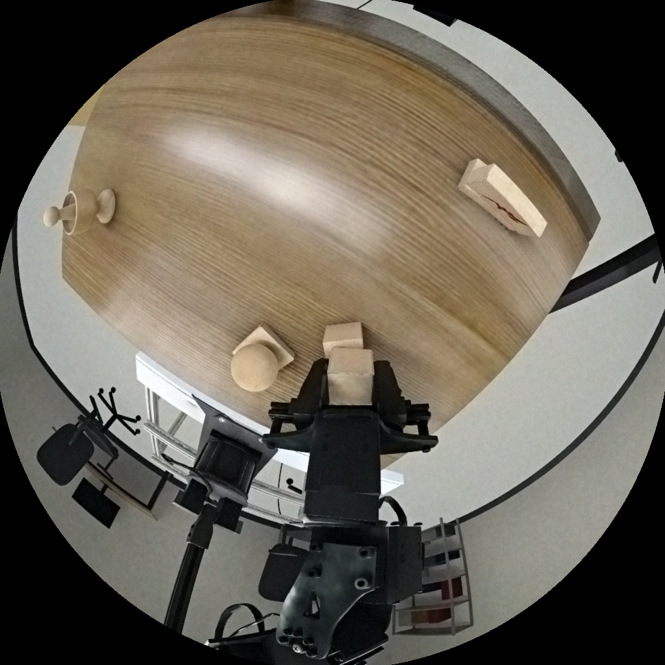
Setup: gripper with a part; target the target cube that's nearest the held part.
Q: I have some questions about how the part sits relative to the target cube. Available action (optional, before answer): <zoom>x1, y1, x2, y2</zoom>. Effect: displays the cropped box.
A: <zoom>310, 310, 410, 410</zoom>
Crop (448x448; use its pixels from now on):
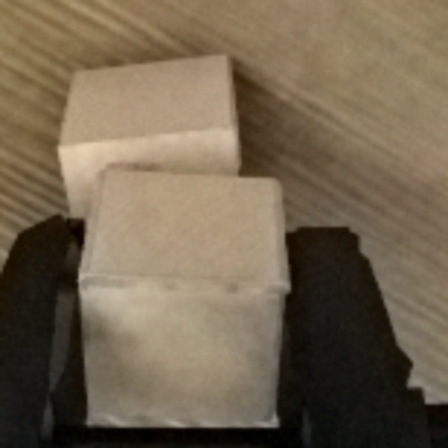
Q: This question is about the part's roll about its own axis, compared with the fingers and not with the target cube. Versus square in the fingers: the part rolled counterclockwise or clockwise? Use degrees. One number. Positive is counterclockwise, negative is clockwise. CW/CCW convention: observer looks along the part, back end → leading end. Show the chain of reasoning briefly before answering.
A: Across its leading end, its midline runs from (95, 240) to (275, 251)
Square in the fingers, that would run from (96, 245) to (275, 246)
So it's rolled about 4° clockwise
Answer: -4
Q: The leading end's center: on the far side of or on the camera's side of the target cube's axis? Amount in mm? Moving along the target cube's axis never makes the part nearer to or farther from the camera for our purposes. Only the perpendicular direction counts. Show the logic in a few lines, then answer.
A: Leading end at (185, 246), target cube at (156, 209)
Gap along the axis ≈ 2.1 mm
Pushed straight on, it lands at (185, 239)
Its miss has a component of 29.5 px away from the camera
Scale that way ≈ 4.73 px/mm
Offset = 29.5 / 4.73 = 6.2 mm
Answer: far side, 6.2 mm
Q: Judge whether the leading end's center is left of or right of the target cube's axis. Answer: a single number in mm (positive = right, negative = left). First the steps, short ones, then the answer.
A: Leading end at (185, 246), target cube at (156, 209)
Gap along the axis ≈ 2.1 mm
Pushed straight on, it lands at (185, 239)
Its miss has a component of 30.3 px right
Scale that way ≈ 5.73 px/mm
Offset = 30.3 / 5.73 = 5.3 mm
Answer: 5.3
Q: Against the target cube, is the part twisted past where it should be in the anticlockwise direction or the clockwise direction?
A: clockwise
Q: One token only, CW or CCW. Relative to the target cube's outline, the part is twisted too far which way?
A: CW
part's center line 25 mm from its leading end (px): (182, 342)
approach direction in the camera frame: [0.07, -0.46, 0.88]
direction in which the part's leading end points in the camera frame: [0.09, -0.48, 0.87]
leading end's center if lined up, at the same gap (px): (156, 215)
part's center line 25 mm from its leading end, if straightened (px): (184, 339)
